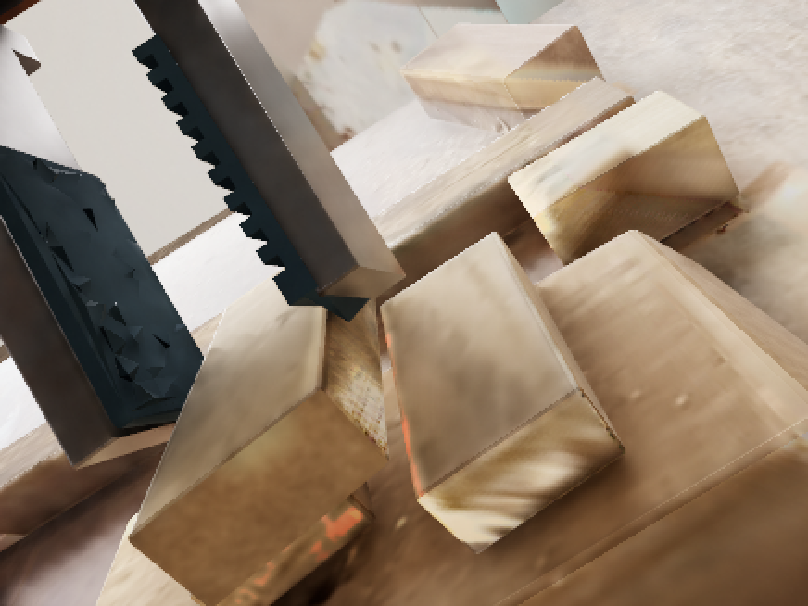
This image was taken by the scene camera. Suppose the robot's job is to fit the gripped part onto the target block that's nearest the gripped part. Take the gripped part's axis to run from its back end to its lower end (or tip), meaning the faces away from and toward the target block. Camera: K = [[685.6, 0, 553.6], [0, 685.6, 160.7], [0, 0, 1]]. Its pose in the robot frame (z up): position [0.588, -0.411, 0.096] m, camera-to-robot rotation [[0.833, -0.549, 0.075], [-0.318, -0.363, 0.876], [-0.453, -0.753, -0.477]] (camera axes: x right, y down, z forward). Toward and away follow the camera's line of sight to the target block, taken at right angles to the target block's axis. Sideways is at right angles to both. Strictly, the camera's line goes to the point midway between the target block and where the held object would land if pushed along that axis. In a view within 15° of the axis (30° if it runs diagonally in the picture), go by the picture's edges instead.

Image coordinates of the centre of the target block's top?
x=462, y=339
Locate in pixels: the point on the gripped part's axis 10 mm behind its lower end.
x=270, y=354
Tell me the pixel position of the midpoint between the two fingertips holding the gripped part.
x=260, y=352
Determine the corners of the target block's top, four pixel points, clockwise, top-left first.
x=377, y=304, x=495, y=226, x=583, y=388, x=411, y=507
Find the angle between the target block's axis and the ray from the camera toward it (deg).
54°
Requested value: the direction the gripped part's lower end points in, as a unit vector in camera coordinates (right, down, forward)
[0.52, 0.79, 0.34]
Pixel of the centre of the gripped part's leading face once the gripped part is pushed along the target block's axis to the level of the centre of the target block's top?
x=341, y=426
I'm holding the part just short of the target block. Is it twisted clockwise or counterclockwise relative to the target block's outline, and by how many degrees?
Counterclockwise, 2 degrees.
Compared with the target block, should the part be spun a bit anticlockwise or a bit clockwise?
clockwise
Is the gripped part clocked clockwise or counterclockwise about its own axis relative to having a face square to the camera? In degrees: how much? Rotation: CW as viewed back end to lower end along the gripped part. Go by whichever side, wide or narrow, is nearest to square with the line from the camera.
clockwise, 22°
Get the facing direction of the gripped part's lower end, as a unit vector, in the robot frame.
[0.02, -0.15, -0.99]
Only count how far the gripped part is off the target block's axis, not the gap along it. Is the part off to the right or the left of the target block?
It's off to the left.
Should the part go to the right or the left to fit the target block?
It should go to the right.
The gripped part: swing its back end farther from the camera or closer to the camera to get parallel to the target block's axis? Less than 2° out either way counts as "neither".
closer
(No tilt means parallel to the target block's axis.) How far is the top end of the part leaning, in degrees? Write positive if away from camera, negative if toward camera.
+9°
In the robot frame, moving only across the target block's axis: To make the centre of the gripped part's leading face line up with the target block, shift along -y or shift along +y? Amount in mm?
+y, 1.0 mm
